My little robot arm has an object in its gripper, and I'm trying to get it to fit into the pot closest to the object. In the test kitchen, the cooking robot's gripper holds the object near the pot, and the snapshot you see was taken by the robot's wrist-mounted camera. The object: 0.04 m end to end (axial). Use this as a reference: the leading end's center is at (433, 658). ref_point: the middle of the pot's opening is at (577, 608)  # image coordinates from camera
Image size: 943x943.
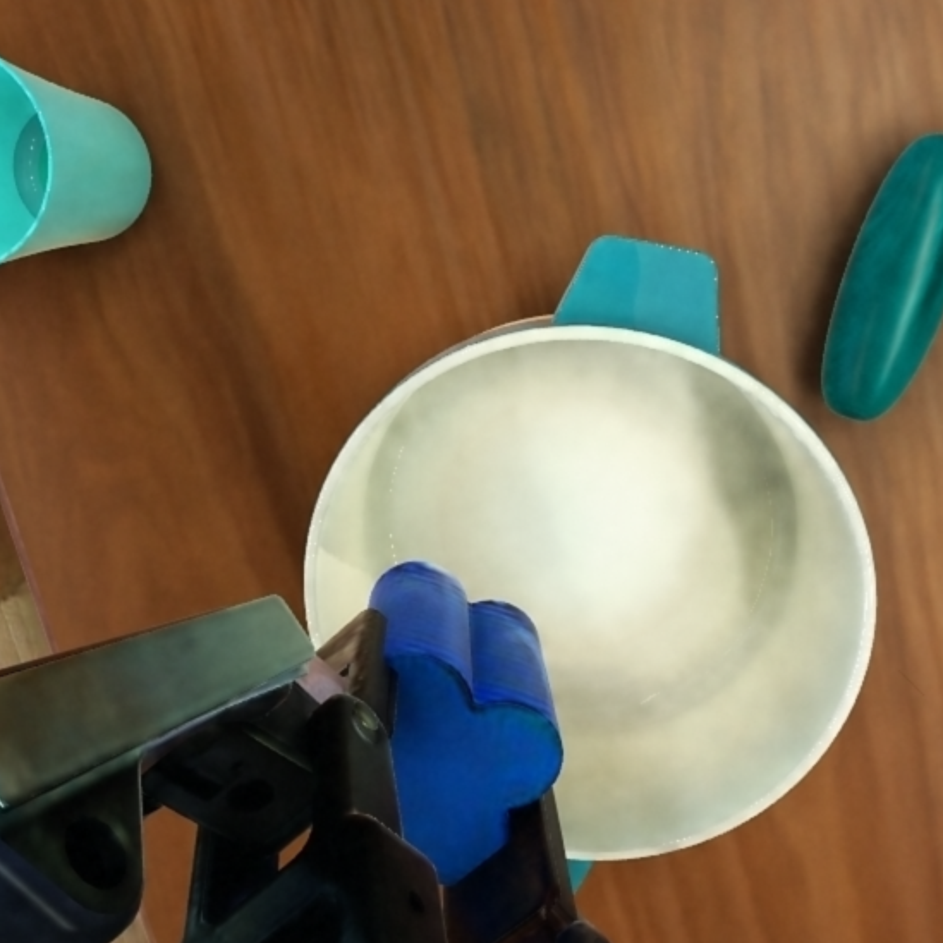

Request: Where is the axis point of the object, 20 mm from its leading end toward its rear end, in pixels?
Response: (433, 709)

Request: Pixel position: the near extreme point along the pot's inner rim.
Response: (607, 338)

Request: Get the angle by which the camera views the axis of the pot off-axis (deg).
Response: 23.1

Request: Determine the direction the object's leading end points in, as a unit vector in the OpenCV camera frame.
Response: [0.03, -0.21, 0.98]

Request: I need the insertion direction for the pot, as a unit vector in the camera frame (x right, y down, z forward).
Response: [0.14, -0.19, 0.97]

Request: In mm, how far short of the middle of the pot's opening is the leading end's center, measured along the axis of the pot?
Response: 19 mm

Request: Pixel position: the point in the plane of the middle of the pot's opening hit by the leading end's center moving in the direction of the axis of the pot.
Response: (443, 620)

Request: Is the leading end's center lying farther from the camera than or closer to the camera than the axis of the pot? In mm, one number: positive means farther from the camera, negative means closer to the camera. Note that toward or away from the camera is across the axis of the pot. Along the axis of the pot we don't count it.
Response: 7

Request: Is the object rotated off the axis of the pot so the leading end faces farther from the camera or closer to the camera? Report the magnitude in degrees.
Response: 0.6° closer

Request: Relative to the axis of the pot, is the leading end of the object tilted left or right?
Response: left

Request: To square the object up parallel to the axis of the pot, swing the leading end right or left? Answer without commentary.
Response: right

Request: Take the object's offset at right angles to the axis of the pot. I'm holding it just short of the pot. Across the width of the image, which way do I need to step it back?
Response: To the right.

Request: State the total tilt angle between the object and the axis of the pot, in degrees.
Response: 6.4
